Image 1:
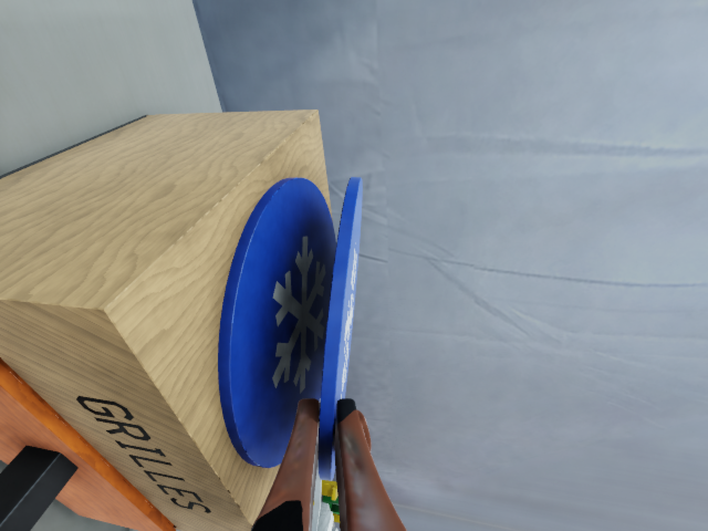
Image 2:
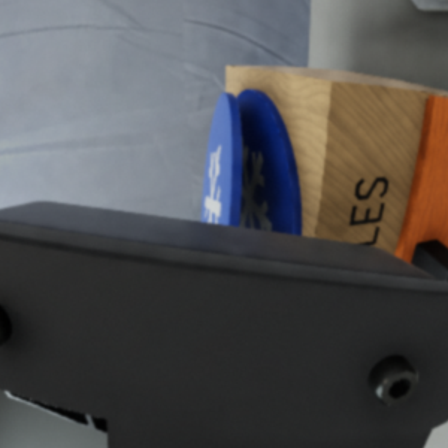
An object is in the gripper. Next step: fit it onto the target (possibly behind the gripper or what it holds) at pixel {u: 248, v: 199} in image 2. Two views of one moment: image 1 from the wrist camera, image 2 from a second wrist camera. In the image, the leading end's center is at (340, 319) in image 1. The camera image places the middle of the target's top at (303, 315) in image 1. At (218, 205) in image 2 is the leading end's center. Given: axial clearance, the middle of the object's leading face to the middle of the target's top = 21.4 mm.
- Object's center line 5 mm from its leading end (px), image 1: (349, 319)
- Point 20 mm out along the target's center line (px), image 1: (338, 319)
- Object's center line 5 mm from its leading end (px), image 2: (211, 205)
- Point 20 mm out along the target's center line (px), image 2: (220, 202)
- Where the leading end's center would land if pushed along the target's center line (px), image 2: (249, 202)
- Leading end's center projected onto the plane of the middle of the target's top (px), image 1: (302, 315)
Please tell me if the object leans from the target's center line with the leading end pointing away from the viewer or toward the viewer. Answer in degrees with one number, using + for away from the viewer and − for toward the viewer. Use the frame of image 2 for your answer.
-3
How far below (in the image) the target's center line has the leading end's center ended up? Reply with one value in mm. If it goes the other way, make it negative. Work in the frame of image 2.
2
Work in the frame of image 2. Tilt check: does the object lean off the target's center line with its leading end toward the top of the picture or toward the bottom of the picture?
Down
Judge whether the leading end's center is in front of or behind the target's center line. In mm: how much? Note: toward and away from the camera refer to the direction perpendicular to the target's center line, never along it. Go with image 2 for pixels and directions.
0 mm
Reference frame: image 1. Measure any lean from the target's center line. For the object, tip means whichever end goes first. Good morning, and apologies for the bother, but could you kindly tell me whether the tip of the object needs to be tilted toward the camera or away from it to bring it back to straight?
Away
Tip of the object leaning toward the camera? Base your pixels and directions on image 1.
Yes
